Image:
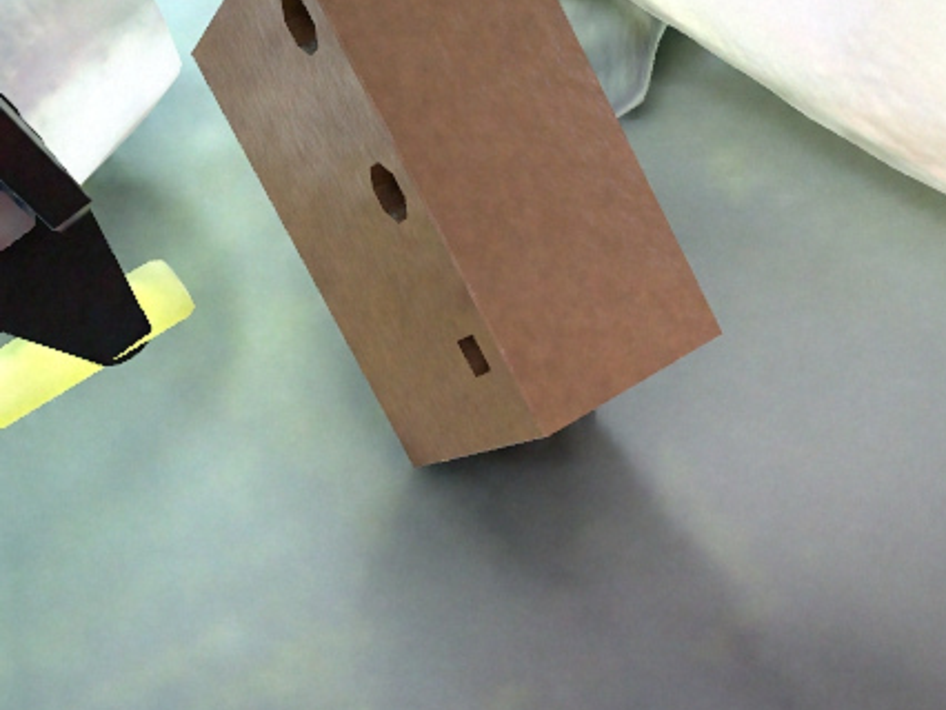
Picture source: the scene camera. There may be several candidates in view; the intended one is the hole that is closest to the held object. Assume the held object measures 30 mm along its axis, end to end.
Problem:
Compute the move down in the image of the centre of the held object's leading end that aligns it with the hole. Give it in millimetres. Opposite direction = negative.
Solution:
0.0

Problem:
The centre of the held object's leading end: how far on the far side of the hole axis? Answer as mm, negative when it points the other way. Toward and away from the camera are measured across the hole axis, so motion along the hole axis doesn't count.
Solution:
-0.1

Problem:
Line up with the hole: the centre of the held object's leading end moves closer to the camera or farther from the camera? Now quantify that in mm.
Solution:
0.1 mm farther

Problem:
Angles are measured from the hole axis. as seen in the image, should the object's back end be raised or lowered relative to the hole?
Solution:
it should be raised.

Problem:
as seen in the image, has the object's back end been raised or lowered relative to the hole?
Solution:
it's been lowered.

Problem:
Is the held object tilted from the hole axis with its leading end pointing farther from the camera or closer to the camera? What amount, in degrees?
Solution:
8.6° closer
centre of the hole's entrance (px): (388, 192)
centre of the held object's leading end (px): (182, 280)
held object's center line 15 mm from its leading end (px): (77, 343)
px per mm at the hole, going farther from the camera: 2.9
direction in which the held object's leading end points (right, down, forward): [0.74, -0.56, 0.38]
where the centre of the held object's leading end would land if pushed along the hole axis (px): (388, 192)
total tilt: 11.6°
